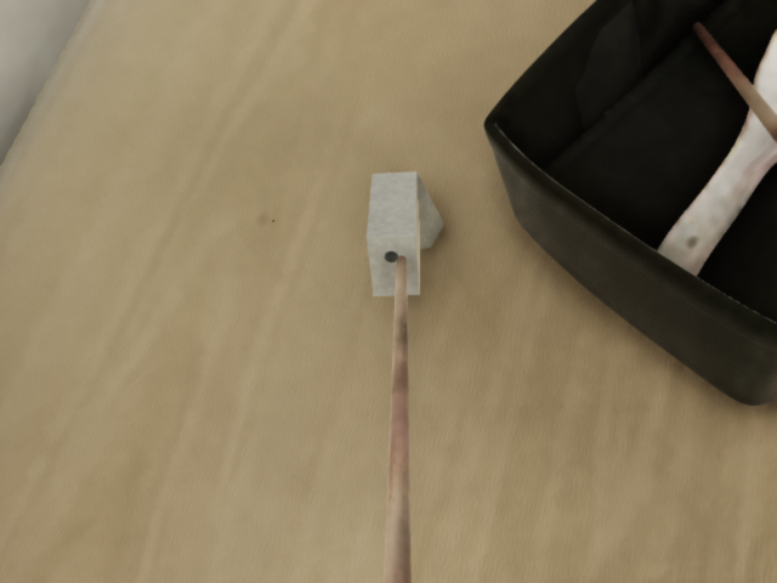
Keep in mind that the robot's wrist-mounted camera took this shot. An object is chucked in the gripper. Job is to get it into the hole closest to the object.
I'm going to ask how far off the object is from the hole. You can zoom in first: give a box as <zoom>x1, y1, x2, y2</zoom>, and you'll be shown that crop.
<zoom>330, 210, 460, 340</zoom>
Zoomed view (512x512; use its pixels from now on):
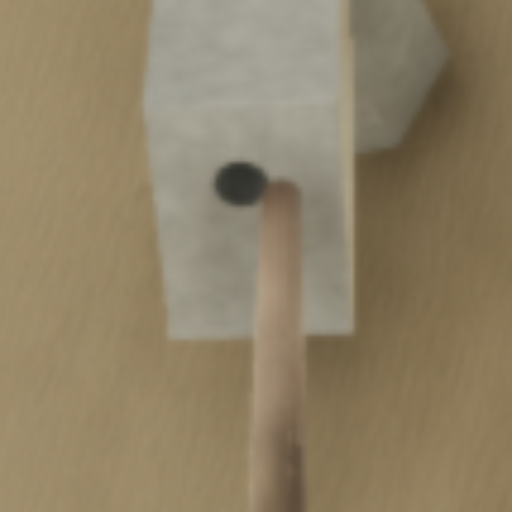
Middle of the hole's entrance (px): (241, 184)
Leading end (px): (281, 192)
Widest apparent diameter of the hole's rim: 57 px
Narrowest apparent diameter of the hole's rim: 44 px

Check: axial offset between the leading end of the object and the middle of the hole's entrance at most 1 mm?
Yes
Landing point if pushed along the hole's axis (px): (281, 189)

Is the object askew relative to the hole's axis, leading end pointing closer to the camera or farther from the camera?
Farther

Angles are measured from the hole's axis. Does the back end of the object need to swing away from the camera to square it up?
Yes

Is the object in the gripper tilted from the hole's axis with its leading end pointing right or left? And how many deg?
0°

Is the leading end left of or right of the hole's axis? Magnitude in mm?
Right, 4 mm

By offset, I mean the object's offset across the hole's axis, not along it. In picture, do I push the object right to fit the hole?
No
